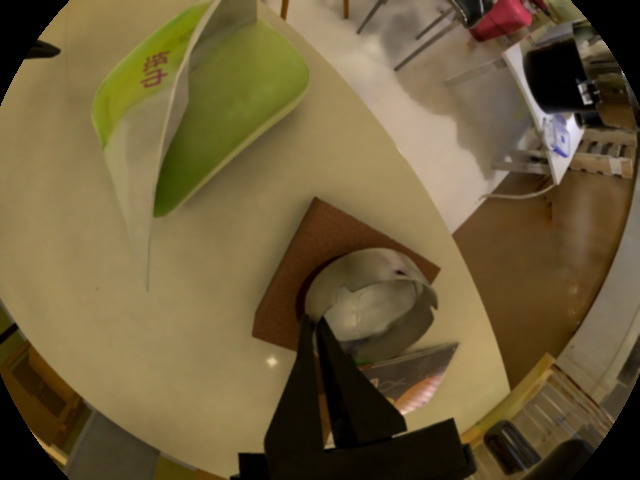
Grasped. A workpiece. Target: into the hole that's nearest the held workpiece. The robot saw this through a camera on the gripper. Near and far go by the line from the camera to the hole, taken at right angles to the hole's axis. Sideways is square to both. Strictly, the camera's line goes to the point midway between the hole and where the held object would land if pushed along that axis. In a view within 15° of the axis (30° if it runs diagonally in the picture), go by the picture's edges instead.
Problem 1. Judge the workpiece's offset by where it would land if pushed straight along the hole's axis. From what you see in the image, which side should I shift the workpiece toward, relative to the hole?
The left
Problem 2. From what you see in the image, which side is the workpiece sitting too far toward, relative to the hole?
The right
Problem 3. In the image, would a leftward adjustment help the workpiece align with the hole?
Yes
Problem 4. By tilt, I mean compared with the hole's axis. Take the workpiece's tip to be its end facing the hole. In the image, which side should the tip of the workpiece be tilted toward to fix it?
Left
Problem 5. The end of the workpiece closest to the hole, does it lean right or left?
It leans right.
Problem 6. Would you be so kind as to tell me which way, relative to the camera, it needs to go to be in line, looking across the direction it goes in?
Away from the camera
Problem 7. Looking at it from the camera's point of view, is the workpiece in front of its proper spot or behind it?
front
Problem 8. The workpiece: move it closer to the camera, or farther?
Farther
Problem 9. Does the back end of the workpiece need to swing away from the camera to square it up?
No
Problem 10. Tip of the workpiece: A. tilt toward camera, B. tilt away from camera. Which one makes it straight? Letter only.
B
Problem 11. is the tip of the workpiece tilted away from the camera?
no
